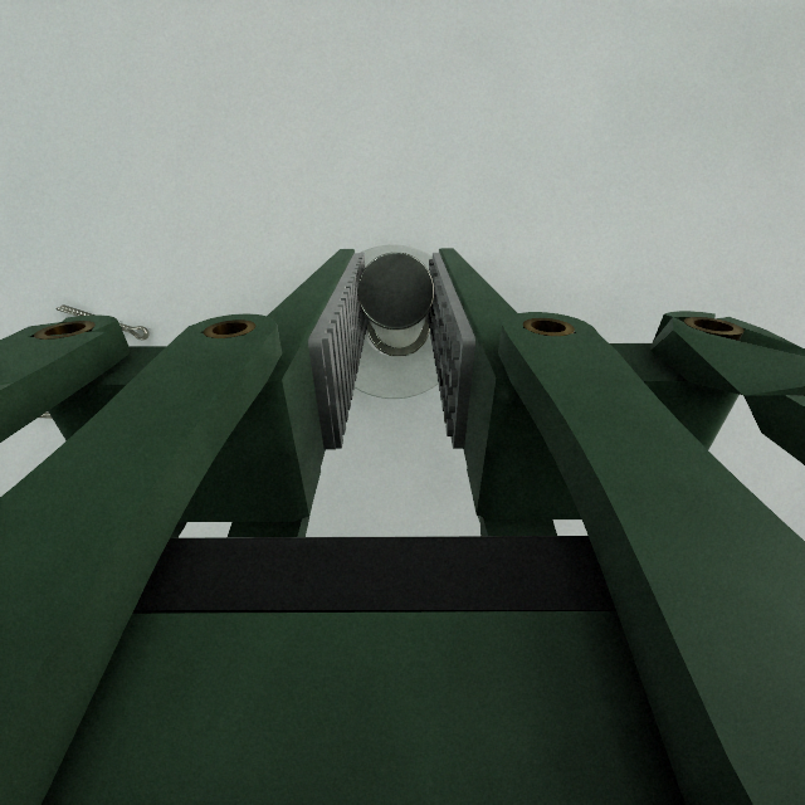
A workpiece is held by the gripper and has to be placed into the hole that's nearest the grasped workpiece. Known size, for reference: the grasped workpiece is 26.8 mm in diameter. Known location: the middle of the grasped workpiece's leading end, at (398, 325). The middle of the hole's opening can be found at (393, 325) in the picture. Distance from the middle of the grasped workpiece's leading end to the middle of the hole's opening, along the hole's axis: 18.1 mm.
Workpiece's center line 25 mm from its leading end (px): (397, 316)
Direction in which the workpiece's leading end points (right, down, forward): [0.00, -0.07, 1.00]
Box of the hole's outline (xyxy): [362, 293, 424, 356]
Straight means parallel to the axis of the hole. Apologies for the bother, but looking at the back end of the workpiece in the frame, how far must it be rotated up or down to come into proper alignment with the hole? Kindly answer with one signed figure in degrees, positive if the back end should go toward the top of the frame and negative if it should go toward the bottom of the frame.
-8°
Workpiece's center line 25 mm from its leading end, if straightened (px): (398, 325)
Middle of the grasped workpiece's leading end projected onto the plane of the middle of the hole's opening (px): (398, 325)
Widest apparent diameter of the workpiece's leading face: 64 px
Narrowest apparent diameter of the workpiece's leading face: 63 px
